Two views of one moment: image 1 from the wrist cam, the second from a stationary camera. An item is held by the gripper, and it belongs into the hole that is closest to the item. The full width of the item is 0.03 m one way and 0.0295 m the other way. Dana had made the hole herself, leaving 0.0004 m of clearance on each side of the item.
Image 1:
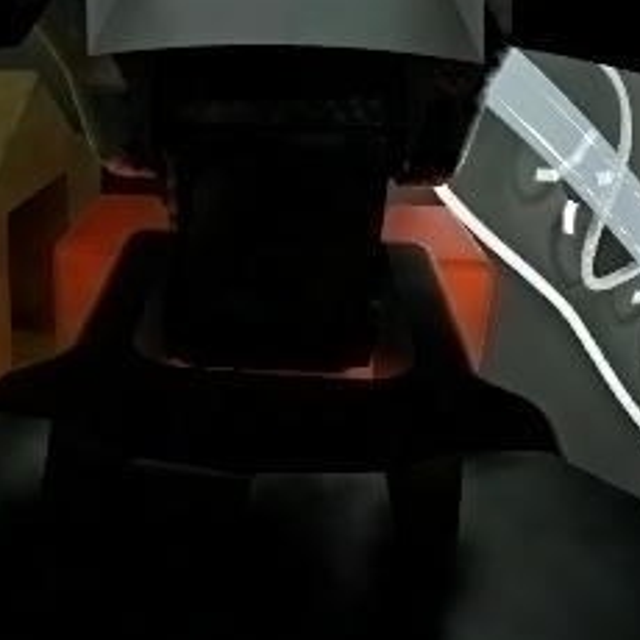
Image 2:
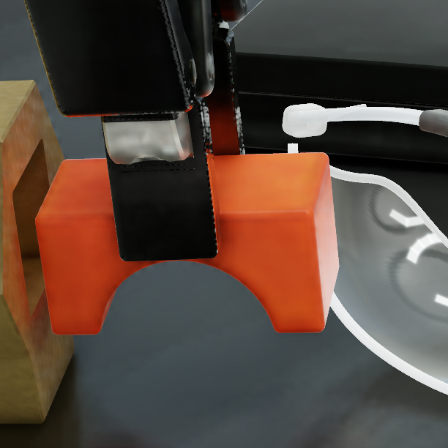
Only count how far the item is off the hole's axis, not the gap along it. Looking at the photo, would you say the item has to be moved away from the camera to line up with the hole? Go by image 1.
No

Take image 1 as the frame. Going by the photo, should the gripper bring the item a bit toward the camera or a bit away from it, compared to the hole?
A bit toward the camera, 4.4 mm.

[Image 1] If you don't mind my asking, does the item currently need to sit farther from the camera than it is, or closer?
closer

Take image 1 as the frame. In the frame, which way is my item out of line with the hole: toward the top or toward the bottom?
bottom

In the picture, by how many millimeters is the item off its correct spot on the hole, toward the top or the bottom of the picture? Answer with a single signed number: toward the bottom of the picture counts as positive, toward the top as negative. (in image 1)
+2.7 mm

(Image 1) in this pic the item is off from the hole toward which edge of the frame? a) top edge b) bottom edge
b
